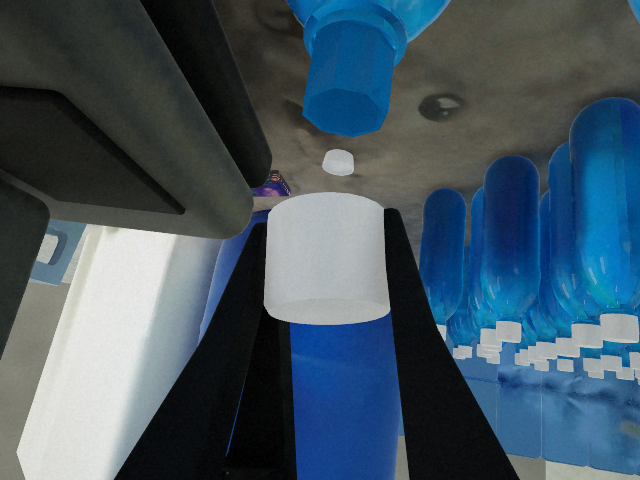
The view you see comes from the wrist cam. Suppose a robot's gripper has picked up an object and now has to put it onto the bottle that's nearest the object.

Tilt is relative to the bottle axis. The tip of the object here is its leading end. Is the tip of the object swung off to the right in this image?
No.
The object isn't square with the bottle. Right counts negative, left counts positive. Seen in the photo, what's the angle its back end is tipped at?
-9°
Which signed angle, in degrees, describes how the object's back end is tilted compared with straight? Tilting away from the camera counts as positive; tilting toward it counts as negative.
-6°
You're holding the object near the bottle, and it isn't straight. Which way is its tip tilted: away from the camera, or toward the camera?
away
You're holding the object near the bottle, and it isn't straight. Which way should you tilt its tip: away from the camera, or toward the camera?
toward
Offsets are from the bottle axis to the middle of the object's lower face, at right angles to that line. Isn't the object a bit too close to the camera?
Yes
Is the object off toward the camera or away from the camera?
toward the camera
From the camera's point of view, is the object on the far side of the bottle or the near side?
The near side
